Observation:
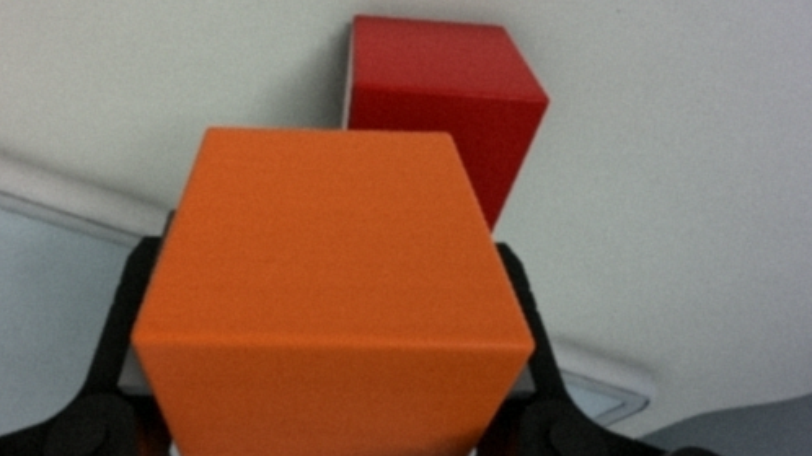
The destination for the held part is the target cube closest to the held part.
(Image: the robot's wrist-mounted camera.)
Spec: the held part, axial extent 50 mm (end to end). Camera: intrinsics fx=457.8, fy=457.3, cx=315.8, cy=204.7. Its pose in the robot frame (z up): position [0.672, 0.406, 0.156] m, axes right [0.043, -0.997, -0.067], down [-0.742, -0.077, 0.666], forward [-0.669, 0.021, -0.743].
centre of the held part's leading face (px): (324, 217)
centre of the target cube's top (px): (430, 170)
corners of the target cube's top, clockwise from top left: (352, 84), (553, 100), (491, 238), (336, 225)
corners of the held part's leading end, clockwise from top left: (205, 124), (451, 130), (412, 287), (229, 283)
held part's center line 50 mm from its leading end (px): (326, 432)
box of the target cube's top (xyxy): [336, 84, 553, 238]
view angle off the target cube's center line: 38°
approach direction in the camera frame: [0.07, -0.67, 0.74]
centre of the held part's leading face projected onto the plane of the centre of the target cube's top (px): (329, 153)
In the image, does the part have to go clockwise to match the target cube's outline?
Yes.
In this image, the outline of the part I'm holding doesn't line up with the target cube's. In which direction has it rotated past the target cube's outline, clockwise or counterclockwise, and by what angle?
Counterclockwise, 2°.
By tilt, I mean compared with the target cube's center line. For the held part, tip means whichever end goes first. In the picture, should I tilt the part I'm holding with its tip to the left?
No
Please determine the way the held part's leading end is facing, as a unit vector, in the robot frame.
[-0.03, 0.06, -1.00]
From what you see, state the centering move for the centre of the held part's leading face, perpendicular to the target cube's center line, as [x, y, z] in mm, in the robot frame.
[-3.5, -29.2, 0.0]
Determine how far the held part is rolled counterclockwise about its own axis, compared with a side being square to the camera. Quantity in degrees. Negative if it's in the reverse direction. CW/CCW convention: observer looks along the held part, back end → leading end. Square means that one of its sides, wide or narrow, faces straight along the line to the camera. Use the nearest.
-2
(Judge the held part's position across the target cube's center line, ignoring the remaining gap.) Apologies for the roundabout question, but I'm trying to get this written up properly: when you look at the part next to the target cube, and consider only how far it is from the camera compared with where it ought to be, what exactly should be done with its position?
Move it farther from the camera
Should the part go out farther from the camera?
Yes
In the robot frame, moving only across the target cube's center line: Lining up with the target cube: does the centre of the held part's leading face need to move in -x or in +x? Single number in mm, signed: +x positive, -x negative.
-3.5
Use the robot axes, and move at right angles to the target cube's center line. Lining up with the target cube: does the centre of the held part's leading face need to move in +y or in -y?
-y
